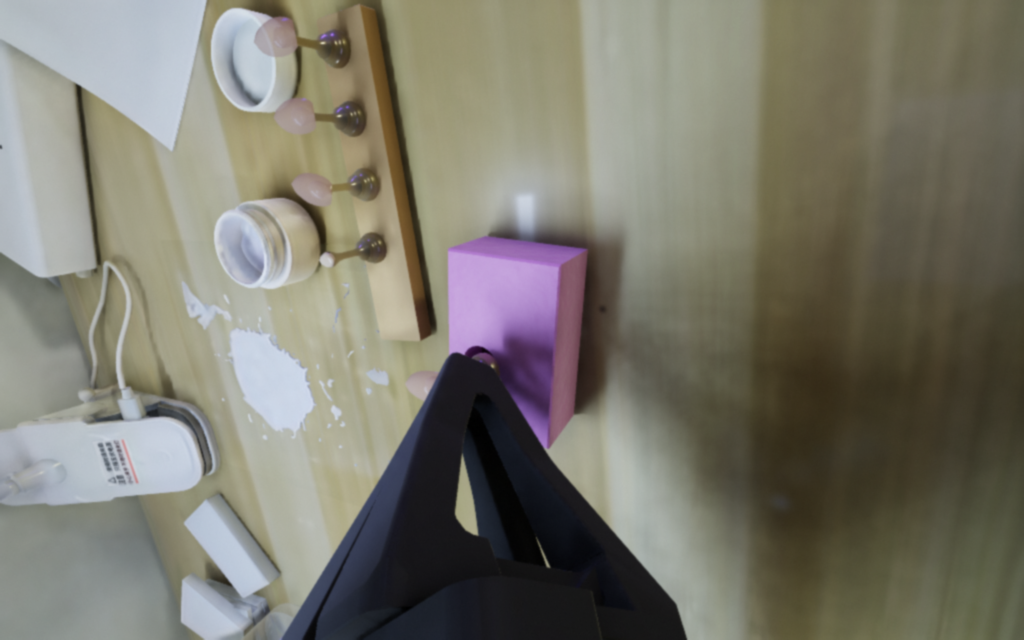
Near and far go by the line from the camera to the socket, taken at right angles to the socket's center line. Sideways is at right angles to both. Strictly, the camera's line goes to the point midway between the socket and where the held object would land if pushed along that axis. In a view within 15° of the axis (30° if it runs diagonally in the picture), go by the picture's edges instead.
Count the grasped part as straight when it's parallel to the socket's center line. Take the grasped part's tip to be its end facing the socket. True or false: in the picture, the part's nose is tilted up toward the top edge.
False

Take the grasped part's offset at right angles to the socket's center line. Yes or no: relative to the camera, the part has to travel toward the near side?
No

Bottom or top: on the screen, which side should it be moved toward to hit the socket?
top

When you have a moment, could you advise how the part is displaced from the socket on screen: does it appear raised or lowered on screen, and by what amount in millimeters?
Lowered, 2.9 mm

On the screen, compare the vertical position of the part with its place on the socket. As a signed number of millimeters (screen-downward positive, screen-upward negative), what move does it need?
-2.9 mm
